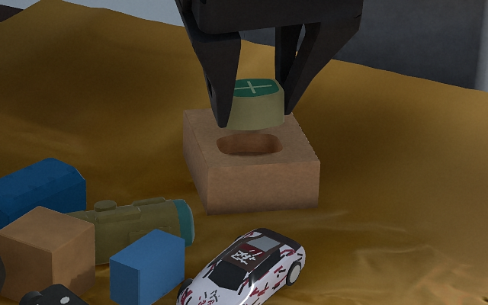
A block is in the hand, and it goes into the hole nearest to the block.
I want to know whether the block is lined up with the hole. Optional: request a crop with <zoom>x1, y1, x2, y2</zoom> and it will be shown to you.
<zoom>200, 70, 320, 190</zoom>
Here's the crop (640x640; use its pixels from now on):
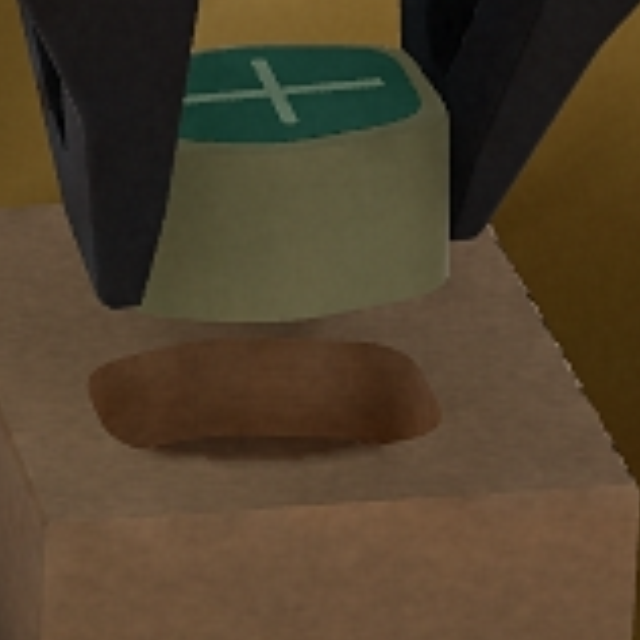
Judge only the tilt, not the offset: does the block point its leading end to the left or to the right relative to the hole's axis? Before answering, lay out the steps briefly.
Leading end at [270, 261]
10 mm back along its center line: [270, 157]
If it were straight, that would be at [274, 157]
The difference has a component of 4.3 px to the left
At about 11.38 px/mm, that's 4.3 / 11.38 = 0.4 mm
Its back end leans asin(0.4 / 10) = 2° that way, so its leading end points to the right
Final answer: right
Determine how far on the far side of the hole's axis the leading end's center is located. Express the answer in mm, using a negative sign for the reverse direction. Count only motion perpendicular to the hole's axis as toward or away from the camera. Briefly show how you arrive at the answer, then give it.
Leading end at [270, 261], hole at [262, 397]
Gap along the axis ≈ 15.1 mm
Pushed straight in, it lands at [265, 416]
Its miss has a component of 18.6 px nearer to the camera
Scale that way ≈ 4.9 px/mm
Offset = 18.6 / 4.9 = 3.8 mm
Final answer: -3.8
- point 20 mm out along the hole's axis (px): [270, 193]
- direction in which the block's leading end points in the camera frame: [0.01, 0.90, 0.44]
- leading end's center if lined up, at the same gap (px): [268, 243]
